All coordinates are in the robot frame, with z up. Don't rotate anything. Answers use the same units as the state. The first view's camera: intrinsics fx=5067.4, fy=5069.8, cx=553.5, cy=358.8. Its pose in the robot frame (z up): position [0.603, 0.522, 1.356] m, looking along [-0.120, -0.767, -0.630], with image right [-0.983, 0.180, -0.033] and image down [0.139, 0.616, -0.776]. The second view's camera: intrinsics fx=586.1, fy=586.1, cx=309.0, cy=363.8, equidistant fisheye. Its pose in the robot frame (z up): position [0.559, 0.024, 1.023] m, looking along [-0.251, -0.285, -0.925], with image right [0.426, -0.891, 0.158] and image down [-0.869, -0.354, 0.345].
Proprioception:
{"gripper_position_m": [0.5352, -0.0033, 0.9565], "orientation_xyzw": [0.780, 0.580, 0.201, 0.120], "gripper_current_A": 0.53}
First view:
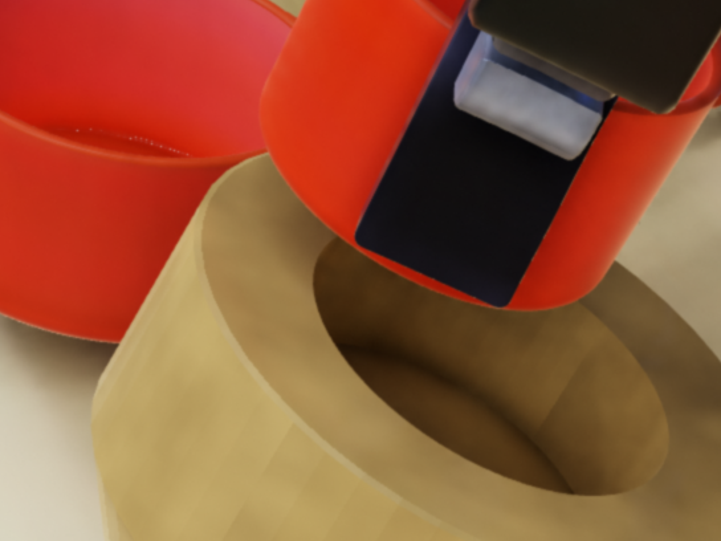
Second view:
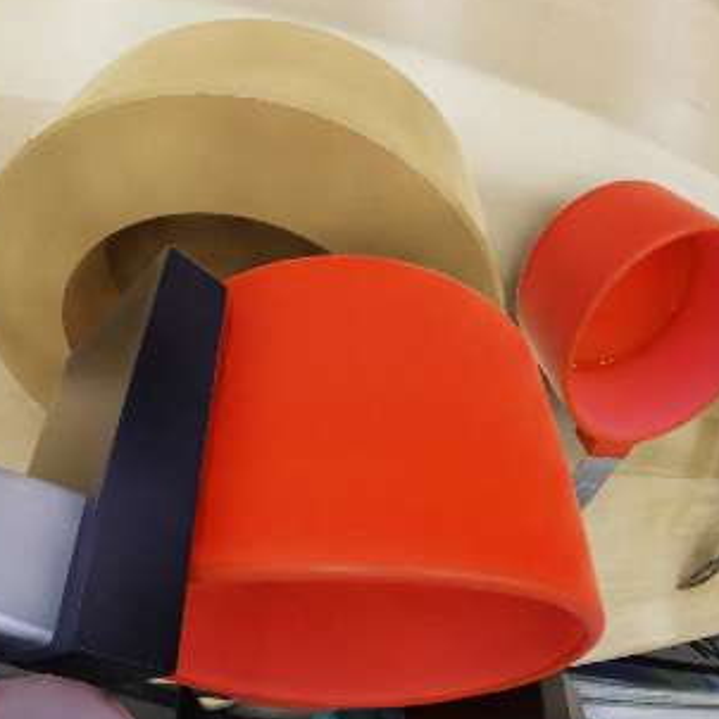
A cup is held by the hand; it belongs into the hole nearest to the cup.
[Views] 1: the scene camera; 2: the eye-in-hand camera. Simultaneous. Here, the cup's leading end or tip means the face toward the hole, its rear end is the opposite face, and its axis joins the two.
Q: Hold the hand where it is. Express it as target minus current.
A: [0.0000, 0.0000, 0.0000]

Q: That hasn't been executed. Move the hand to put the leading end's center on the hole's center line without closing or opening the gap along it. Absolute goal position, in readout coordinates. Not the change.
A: [0.5236, 0.0111, 0.9497]
